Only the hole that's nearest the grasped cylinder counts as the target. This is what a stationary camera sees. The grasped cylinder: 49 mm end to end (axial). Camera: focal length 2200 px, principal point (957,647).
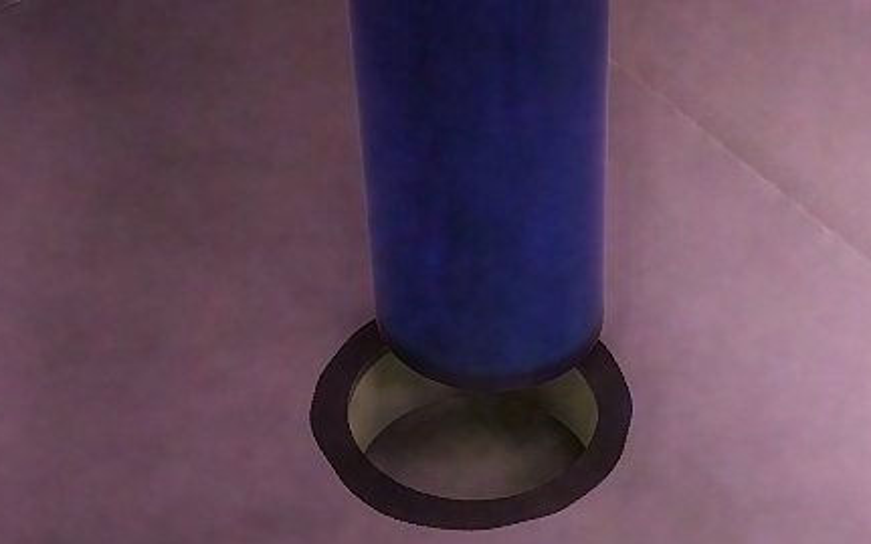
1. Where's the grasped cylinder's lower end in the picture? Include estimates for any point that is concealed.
(490,315)
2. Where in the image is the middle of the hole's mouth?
(474,406)
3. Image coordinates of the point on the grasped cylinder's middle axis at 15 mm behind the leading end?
(484,154)
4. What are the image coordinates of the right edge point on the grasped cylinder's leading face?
(603,314)
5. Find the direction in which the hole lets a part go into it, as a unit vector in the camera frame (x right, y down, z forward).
[-0.14, 0.60, 0.79]
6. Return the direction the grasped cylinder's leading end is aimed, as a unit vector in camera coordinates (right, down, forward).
[-0.14, 0.60, 0.79]
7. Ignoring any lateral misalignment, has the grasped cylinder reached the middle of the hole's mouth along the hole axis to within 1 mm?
yes
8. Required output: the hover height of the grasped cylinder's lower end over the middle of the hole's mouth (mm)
0.2
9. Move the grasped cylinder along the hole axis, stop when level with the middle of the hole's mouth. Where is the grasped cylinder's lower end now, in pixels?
(491,317)
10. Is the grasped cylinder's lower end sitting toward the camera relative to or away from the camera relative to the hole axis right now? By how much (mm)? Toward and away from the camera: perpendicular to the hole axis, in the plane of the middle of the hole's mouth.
8.8 mm away
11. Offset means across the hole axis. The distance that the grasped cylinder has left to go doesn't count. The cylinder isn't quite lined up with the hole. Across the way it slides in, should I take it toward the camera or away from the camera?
toward
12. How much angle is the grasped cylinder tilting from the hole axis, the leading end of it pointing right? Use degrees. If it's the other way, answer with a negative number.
0
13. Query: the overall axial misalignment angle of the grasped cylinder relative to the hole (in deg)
0
